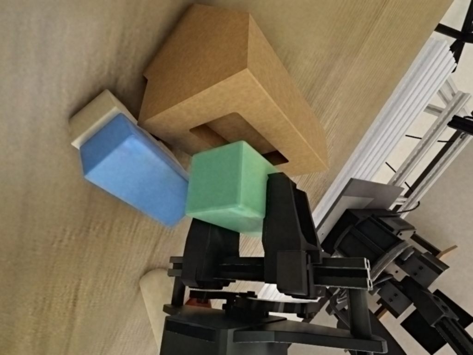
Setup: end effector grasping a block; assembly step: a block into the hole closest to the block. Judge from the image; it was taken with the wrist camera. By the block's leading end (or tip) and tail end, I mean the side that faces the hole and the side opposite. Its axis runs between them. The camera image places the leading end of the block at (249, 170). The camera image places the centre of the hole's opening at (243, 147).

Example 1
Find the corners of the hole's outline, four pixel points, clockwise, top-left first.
(187, 130), (235, 110), (290, 161), (249, 171)

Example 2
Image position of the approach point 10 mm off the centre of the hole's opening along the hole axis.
(243, 163)

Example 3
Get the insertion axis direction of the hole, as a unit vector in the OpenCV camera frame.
[0.05, -0.92, 0.39]

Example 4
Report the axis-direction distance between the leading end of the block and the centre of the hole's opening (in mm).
15 mm

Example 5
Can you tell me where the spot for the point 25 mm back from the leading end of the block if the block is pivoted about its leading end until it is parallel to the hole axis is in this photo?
(248, 216)

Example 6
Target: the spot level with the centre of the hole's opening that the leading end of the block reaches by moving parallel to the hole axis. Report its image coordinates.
(250, 145)

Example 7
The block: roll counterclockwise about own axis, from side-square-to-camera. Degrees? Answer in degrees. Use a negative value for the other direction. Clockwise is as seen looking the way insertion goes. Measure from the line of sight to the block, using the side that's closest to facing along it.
32

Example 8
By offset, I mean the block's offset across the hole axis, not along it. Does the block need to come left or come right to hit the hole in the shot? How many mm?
Left, 4 mm

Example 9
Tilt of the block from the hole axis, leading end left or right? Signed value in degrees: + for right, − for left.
0

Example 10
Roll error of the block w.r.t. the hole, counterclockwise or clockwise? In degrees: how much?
Clockwise, 1°

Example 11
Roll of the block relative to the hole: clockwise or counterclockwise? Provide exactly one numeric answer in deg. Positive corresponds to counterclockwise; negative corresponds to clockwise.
-1

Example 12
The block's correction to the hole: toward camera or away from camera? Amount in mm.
Away from camera, 3 mm.

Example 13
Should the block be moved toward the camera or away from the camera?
away from the camera
